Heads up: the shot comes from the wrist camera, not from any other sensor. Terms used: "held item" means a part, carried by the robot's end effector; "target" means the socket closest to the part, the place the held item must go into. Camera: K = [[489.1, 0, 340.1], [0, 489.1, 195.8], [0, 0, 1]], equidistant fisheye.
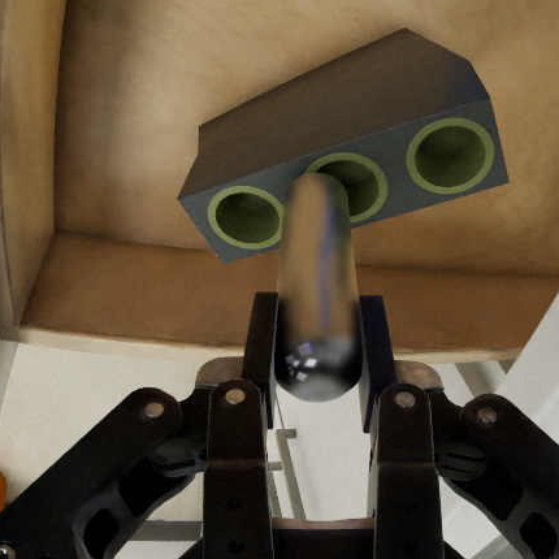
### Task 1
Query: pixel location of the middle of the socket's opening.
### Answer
[344, 189]
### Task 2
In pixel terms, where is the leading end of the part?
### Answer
[316, 198]
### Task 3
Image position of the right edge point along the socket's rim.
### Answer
[379, 191]
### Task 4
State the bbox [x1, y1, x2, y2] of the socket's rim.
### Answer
[309, 160, 379, 217]
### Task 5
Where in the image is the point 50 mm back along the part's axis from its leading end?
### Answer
[317, 281]
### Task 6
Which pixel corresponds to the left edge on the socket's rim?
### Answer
[308, 187]
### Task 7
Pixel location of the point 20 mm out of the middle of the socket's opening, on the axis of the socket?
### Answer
[343, 220]
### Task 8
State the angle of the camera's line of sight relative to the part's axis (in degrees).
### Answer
33.2°
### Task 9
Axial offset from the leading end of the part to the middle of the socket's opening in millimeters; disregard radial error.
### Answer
6 mm
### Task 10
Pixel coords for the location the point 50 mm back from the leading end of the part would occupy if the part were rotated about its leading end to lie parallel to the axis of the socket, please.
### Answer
[307, 288]
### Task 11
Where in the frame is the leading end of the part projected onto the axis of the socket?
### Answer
[343, 198]
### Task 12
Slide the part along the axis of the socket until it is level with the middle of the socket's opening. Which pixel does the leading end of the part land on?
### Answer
[317, 189]
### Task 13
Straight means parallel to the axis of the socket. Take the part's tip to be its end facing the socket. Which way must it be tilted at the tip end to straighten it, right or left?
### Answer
right
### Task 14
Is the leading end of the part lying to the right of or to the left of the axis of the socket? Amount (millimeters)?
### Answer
Left, 11 mm
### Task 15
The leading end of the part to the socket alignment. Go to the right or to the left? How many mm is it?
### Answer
Right, 11 mm
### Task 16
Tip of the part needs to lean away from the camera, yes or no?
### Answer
No
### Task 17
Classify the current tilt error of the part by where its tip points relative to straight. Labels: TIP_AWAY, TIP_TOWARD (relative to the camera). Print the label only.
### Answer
TIP_AWAY
